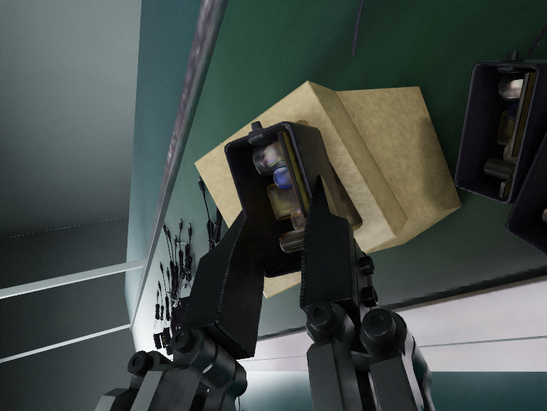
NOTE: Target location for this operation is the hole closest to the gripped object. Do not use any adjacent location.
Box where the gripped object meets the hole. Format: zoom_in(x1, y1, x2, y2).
zoom_in(150, 60, 430, 340)
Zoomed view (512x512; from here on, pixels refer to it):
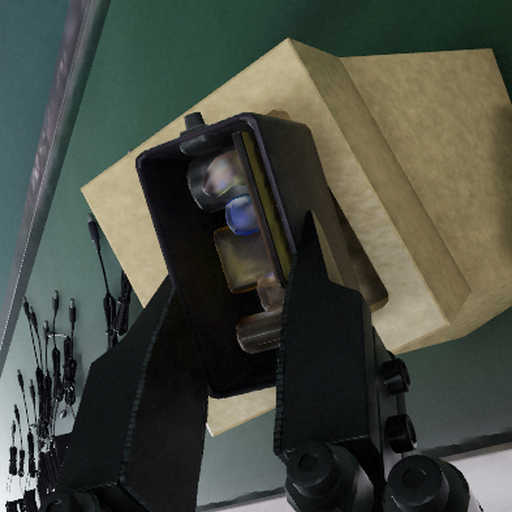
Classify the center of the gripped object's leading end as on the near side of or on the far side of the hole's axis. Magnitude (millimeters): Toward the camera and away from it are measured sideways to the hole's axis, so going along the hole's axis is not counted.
Near side, 0.3 mm
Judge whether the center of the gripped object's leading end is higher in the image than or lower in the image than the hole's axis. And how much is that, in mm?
Lower, 2.2 mm
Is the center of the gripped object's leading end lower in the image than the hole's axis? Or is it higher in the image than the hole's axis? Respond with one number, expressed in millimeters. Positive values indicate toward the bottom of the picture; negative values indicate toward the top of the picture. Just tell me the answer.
2.2
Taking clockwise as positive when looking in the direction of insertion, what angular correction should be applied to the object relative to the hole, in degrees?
-12°
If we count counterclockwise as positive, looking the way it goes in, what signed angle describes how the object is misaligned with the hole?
-12°
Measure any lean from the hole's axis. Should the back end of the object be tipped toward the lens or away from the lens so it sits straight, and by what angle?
Away from the lens, 4°
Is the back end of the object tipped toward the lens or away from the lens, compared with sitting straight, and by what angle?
Toward the lens, 4°
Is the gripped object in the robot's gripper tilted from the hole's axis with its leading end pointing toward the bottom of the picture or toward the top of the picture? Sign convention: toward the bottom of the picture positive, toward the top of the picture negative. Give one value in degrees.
0
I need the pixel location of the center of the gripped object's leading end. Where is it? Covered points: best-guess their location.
[288, 241]
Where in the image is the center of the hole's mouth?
[286, 231]
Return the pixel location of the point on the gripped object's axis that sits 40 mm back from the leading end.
[229, 260]
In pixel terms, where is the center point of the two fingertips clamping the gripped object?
[254, 235]
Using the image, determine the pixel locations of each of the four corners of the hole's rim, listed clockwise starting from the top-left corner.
[188, 167], [282, 103], [393, 302], [290, 354]
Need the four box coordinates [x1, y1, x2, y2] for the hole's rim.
[188, 103, 393, 354]
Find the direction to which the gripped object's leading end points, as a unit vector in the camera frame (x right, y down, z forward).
[0.35, -0.12, 0.93]
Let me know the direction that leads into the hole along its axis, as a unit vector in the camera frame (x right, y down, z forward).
[0.41, -0.15, 0.90]
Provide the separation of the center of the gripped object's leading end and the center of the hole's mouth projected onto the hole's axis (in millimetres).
1.3 mm
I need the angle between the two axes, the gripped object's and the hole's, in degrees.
4°
